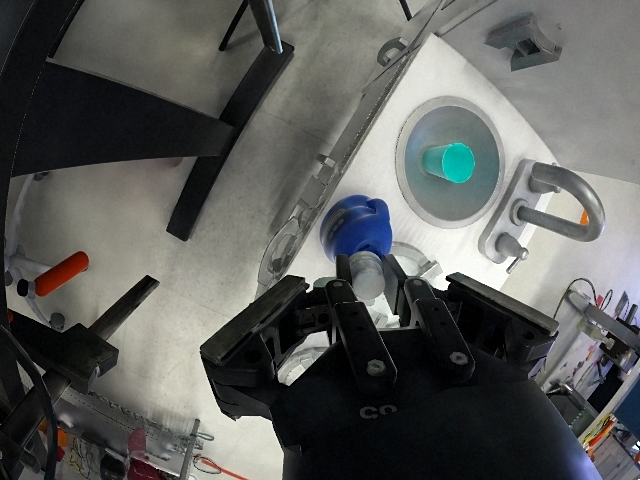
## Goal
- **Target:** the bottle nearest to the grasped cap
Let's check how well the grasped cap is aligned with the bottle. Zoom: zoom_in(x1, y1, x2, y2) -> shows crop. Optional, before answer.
zoom_in(300, 210, 400, 310)
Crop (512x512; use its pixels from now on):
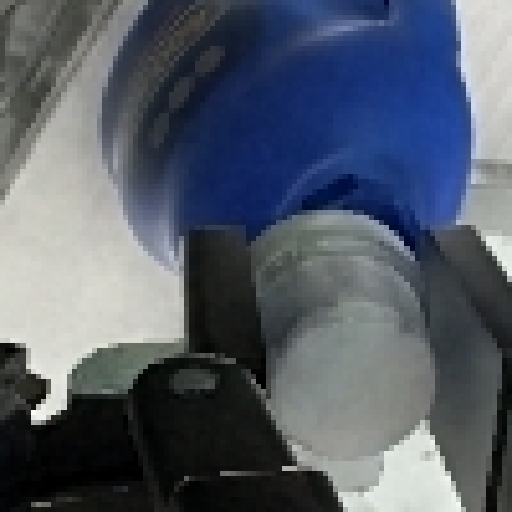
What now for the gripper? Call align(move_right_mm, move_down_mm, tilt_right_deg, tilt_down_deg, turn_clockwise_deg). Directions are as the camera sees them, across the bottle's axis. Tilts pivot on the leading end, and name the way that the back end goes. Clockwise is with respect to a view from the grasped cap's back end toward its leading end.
align(13.9, 6.1, 5, -1, 0)
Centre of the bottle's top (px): x=362, y=251
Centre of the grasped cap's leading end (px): x=323, y=300
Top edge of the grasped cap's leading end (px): x=329, y=206
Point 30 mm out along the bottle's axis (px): x=423, y=334
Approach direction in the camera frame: [-0.09, -0.29, 0.95]
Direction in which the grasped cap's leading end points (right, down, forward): [-0.01, -0.32, 0.95]
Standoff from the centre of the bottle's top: 31.3 mm
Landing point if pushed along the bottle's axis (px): x=272, y=215
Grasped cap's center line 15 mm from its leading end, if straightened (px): x=354, y=350
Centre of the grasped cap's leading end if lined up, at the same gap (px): x=426, y=338
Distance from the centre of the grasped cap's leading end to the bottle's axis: 15.2 mm
